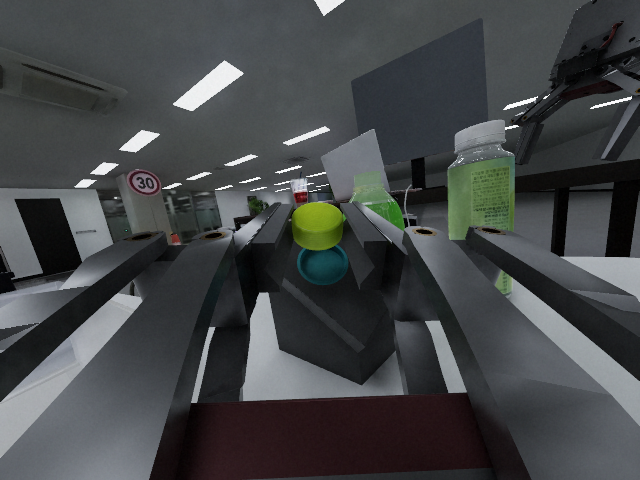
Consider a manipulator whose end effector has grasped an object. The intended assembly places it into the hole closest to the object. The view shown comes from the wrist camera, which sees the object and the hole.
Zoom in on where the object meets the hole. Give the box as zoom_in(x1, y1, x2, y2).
zoom_in(240, 210, 350, 320)
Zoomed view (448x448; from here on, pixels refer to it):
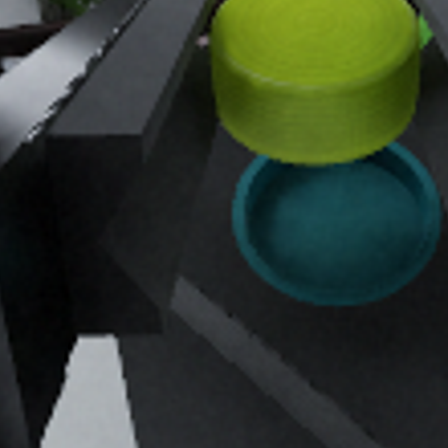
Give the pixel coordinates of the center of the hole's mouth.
(337, 208)
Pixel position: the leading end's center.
(316, 91)
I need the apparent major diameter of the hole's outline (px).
186 px
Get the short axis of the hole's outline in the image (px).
159 px
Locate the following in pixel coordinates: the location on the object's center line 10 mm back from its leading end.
(315, 38)
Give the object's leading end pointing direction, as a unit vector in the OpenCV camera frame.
[0.01, 0.72, 0.69]
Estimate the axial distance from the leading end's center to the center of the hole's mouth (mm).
31 mm
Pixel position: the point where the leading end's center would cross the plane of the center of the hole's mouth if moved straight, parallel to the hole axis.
(316, 200)
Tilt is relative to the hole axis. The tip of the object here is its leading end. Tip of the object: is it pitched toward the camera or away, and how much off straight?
Toward, 8°
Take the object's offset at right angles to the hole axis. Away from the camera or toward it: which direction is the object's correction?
Toward the camera.
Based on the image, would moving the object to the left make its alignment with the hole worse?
Yes
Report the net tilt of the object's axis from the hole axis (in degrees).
9°
